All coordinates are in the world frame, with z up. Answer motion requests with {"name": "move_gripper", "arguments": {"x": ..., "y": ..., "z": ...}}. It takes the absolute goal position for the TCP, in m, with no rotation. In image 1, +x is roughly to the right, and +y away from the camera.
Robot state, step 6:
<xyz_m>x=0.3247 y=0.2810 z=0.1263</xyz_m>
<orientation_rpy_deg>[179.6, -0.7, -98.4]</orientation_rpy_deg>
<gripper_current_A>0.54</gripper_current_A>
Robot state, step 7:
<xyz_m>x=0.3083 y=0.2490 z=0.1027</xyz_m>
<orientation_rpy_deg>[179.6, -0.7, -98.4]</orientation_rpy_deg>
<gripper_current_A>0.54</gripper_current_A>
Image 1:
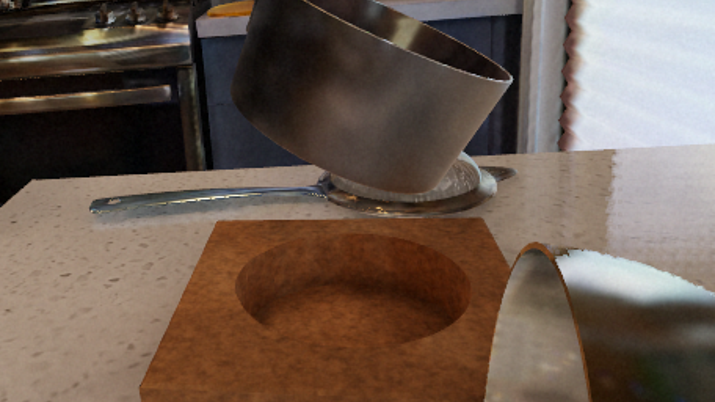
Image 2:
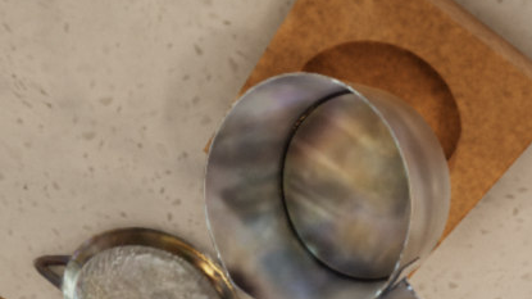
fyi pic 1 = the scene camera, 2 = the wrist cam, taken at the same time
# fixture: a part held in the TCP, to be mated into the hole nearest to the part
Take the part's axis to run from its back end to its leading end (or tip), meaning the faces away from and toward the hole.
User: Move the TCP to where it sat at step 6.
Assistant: {"name": "move_gripper", "arguments": {"x": 0.3247, "y": 0.2810, "z": 0.1263}}
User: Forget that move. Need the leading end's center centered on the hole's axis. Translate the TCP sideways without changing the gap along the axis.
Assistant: {"name": "move_gripper", "arguments": {"x": 0.3108, "y": 0.2521, "z": 0.1027}}
